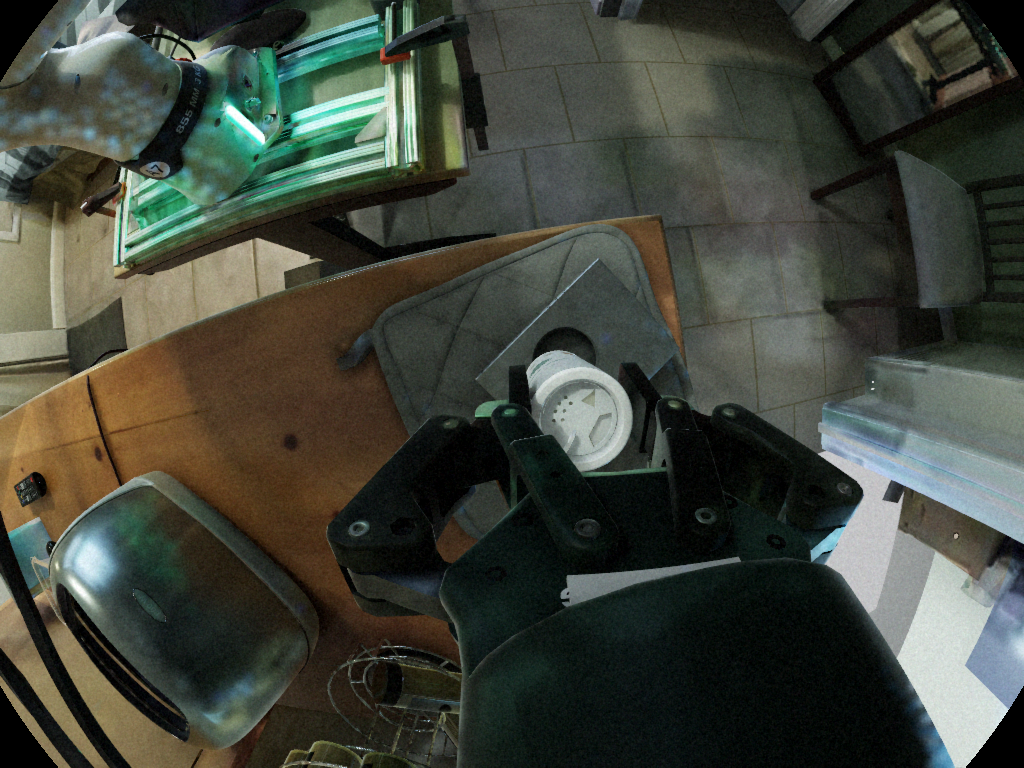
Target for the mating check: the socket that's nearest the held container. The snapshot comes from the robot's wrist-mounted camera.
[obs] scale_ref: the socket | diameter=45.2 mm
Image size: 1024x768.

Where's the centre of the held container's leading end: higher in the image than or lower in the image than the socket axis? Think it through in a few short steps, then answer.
Leading end at [558, 384], socket at [566, 361]
Gap along the axis ≈ 29.7 mm
Pushed straight in, it lands at [553, 378]
Its miss has a component of 17.1 px down in the image
Scale that way ≈ 1.5 px/mm
Offset = 17.1 / 1.5 = 11.4 mm
Final answer: lower
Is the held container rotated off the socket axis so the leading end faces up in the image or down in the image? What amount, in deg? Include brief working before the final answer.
Leading end at [558, 384]
50 mm back along its center line: [568, 402]
If it were straight, that would be at [568, 400]
The difference has a component of 1.9 px down in the image
At about 2.08 px/mm, that's 1.9 / 2.08 = 0.9 mm
Its rear end leans asin(0.9 / 50) = 1° that way, so its leading end points up in the image
Final answer: 1 degree up
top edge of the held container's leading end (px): [558, 350]
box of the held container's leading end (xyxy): [523, 350, 592, 418]
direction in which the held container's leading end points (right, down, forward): [0.01, -0.17, 0.99]
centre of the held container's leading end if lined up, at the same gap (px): [572, 365]
